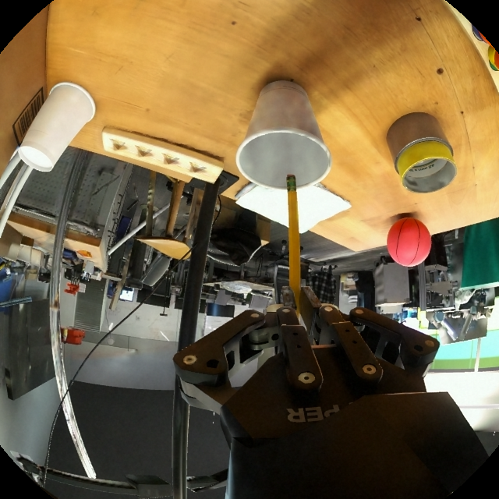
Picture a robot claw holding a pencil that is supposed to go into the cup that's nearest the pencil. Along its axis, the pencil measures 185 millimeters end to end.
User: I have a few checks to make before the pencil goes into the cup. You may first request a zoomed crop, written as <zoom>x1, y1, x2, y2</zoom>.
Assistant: <zoom>200, 50, 410, 260</zoom>
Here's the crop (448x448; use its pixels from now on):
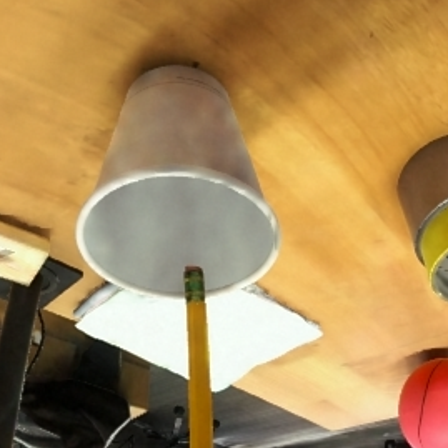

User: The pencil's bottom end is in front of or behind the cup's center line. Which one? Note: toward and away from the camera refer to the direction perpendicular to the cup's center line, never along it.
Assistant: behind

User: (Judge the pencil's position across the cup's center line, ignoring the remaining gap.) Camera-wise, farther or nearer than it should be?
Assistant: Farther

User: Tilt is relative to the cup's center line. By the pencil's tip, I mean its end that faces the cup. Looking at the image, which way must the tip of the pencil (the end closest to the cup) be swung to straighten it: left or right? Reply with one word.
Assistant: right

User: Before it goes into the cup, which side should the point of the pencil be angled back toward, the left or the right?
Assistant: It should be angled back toward the right.

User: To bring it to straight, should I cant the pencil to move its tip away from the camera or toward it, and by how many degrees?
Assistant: Tip away from the camera, 6°

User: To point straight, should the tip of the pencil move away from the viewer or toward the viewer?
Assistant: away

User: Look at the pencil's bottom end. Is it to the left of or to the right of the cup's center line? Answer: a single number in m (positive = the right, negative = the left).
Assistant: 0.0067

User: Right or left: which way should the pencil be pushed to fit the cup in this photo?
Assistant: It should be pushed to the left.
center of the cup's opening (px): [177, 246]
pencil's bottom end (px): [193, 266]
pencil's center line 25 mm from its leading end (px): [196, 318]
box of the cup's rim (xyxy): [82, 176, 274, 297]
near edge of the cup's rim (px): [176, 176]
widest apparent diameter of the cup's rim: 192 px
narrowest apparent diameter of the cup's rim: 119 px
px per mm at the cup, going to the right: 2.3
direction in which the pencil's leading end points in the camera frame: [0.02, -0.98, 0.20]
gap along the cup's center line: 0.0082 m
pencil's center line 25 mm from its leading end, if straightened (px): [192, 316]
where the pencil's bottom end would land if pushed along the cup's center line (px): [193, 251]
